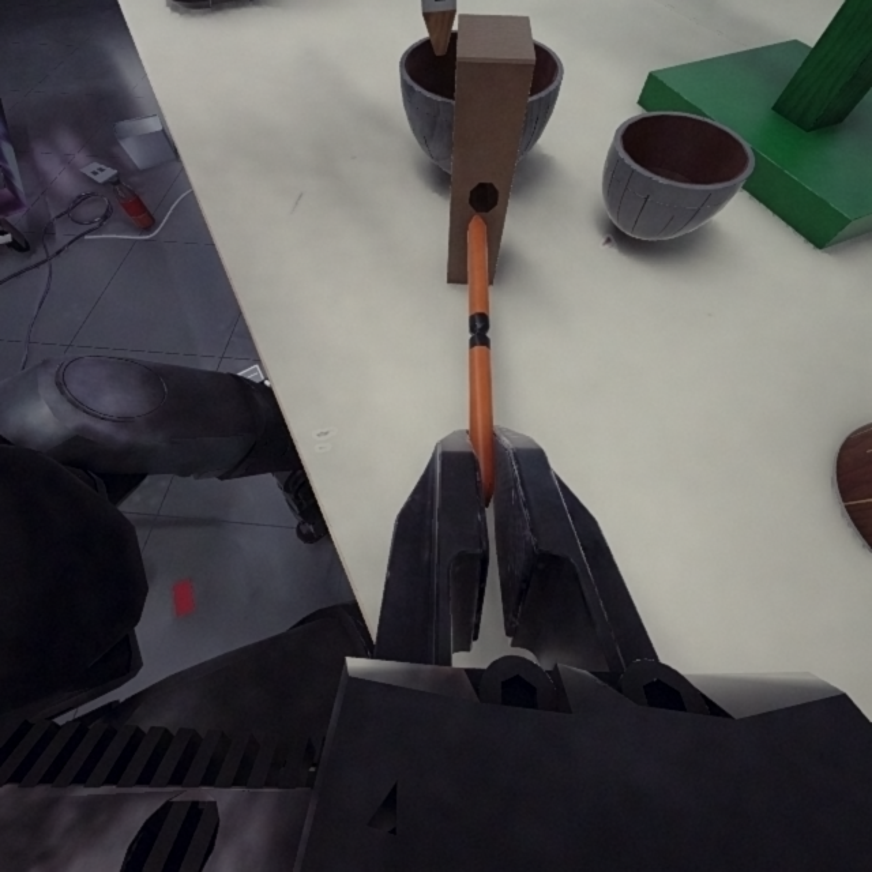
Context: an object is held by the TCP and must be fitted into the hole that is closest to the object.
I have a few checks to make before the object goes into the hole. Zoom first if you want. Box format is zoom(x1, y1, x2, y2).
zoom(420, 140, 560, 280)
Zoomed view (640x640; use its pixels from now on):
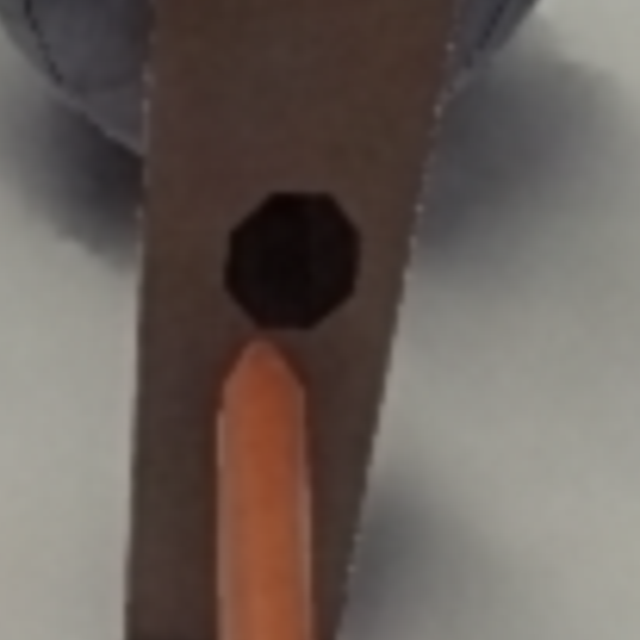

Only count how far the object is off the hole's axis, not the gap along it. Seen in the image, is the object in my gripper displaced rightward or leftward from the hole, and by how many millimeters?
Leftward, 2.7 mm

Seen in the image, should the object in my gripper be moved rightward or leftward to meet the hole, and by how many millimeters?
Rightward, 2.7 mm

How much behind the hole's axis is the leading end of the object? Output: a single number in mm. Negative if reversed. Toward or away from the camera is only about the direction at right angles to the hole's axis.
5.6

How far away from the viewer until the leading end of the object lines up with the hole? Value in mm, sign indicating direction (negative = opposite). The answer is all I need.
-5.6

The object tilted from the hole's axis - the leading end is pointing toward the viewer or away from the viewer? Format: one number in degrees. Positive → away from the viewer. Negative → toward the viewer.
-1

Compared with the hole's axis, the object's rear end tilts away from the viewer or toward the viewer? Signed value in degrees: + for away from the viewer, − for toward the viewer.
1

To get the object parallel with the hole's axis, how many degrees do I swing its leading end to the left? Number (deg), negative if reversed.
0
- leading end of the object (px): (260, 354)
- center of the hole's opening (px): (293, 263)
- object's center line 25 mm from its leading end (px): (265, 575)
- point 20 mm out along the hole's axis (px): (296, 431)
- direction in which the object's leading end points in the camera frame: [0.03, -0.92, 0.40]
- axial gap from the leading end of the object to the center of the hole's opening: 2.6 mm
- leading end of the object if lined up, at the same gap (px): (293, 284)
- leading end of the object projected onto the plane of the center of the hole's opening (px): (260, 334)
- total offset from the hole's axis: 6.2 mm
